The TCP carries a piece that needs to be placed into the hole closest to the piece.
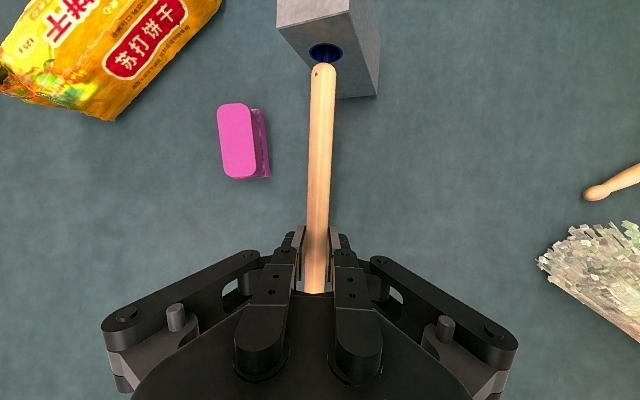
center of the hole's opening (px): [325, 53]
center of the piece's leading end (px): [324, 64]
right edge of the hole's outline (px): [340, 54]
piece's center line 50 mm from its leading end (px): [320, 149]
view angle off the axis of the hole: 61°
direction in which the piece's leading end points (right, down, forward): [0.05, -0.97, -0.23]
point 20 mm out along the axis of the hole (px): [324, 86]
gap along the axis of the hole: 11 mm
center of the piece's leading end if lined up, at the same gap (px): [325, 71]
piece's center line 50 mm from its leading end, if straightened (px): [320, 149]
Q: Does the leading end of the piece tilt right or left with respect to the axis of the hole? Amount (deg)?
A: 0°
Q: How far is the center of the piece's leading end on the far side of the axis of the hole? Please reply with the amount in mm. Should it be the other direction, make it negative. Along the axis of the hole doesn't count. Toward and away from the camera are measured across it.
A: -9
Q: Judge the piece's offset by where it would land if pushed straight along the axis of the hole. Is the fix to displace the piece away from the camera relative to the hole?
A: Yes
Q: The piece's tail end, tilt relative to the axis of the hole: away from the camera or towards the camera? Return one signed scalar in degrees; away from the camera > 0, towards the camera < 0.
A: 7
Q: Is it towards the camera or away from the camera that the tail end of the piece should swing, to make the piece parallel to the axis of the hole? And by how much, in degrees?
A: towards, 7°
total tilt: 7°
